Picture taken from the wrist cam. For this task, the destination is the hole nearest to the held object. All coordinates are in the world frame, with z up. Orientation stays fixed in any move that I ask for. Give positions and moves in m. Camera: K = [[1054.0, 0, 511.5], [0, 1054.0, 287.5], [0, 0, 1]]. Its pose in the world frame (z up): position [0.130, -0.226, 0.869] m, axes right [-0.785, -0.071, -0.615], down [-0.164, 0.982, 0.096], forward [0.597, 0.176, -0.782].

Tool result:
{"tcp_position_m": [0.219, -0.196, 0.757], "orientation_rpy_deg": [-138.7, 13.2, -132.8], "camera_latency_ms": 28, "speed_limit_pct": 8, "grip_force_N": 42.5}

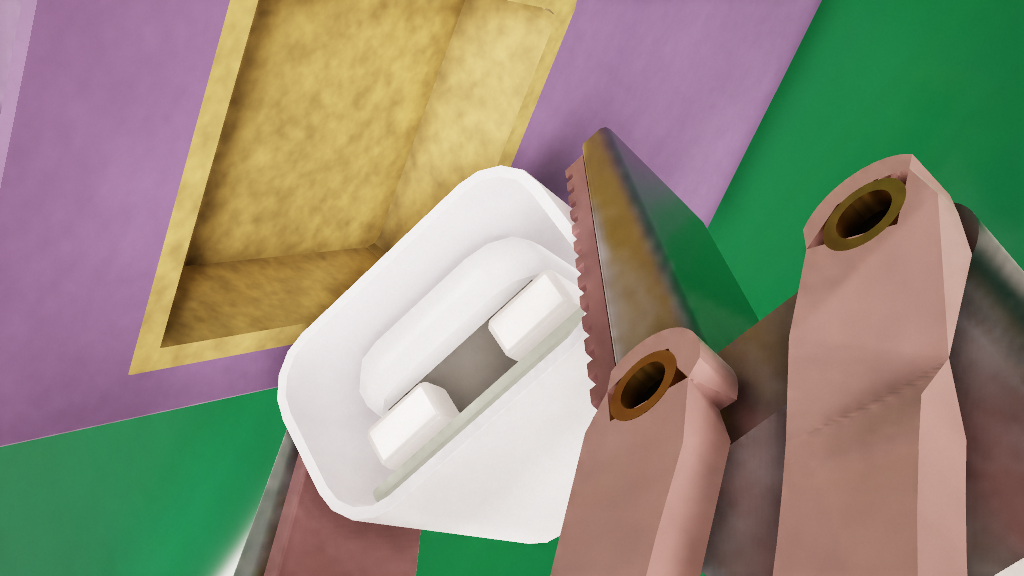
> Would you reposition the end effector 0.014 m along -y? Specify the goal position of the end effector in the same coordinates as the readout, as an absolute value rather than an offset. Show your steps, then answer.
Now at [0.219, -0.196, 0.757]
Move by [0.000, -0.014, 0.000]
x: 0.219 + 0.000 = 0.219
y: -0.196 - 0.014 = -0.210
z: 0.757 + 0.000 = 0.757
Answer: [0.219, -0.210, 0.757]

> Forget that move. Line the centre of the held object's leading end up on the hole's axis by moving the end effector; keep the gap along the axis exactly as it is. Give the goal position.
[0.212, -0.212, 0.775]

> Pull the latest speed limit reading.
8%
